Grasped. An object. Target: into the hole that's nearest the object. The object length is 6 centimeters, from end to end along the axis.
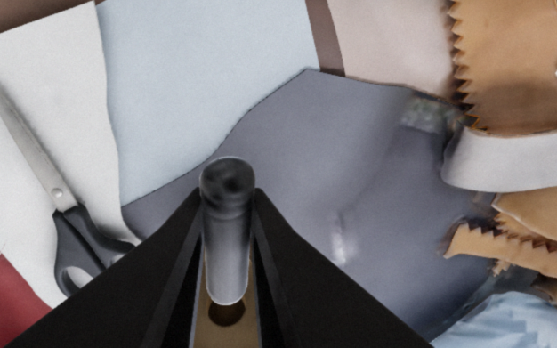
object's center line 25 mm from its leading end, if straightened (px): [223, 265]
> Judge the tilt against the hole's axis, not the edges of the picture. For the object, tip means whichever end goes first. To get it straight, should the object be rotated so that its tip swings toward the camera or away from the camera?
Away from the camera
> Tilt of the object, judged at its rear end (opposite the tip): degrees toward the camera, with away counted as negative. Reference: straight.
-16°
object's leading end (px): [226, 290]
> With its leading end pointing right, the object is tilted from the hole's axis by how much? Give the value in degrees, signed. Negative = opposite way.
-3
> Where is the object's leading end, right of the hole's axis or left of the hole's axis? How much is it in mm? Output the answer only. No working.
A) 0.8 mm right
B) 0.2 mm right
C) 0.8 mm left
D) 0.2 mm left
A
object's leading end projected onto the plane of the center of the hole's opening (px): [228, 312]
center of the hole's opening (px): [226, 304]
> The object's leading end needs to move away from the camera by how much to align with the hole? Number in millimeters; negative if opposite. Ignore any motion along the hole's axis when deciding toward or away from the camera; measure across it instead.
+3.8
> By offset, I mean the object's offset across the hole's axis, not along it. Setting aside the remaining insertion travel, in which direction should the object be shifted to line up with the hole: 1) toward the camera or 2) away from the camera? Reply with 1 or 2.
2
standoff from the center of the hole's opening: 32.0 mm
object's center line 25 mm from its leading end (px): [226, 247]
